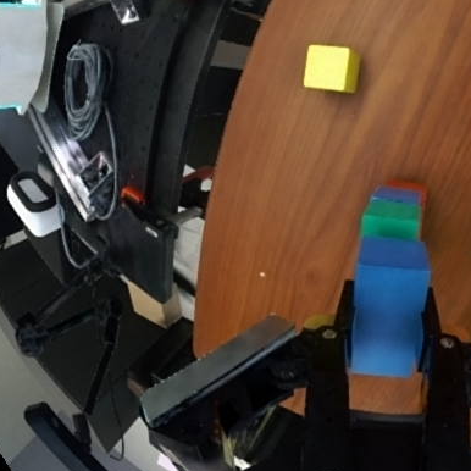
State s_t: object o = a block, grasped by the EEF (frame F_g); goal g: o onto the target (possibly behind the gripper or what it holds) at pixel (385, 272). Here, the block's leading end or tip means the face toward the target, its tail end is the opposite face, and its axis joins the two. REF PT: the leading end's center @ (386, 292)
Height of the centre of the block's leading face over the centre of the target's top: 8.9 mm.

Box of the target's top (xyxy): [355, 213, 420, 322]
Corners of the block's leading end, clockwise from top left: (361, 234), (424, 240), (408, 339), (355, 334)
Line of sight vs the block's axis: 33 degrees
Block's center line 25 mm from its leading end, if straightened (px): (378, 321)
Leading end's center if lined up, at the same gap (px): (382, 280)
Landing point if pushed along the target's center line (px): (389, 283)
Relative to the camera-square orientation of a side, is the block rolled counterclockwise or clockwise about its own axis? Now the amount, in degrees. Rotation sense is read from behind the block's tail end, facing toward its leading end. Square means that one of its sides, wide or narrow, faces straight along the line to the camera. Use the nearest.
Clockwise, 4 degrees
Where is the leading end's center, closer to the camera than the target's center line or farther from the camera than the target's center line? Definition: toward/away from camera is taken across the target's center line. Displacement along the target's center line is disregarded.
Farther
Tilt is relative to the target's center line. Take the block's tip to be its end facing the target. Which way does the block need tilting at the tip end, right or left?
Right
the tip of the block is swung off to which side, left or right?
left
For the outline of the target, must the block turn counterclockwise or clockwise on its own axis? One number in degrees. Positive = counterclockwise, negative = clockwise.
1
